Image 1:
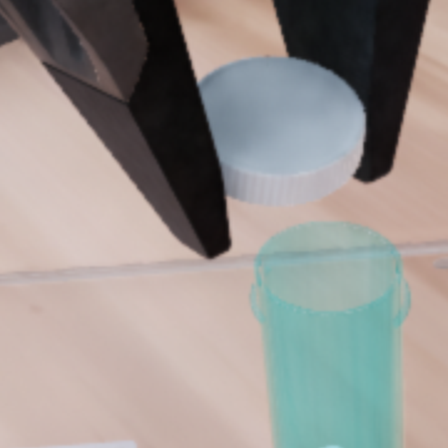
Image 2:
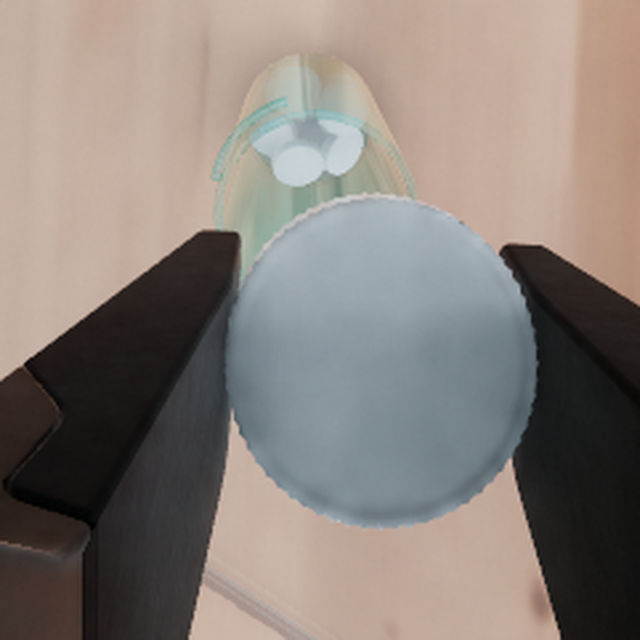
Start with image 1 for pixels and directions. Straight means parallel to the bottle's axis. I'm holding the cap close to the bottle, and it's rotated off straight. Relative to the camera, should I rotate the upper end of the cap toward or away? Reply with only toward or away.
away
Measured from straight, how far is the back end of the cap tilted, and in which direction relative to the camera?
9°, toward the camera
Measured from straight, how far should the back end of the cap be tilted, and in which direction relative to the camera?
9°, away from the camera
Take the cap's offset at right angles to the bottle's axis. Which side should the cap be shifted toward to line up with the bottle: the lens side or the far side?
the lens side
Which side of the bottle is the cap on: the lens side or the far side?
the far side
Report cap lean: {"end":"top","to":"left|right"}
{"end":"top","to":"right"}
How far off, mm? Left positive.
7.1 mm
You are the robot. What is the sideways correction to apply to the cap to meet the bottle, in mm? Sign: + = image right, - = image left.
+7.1 mm
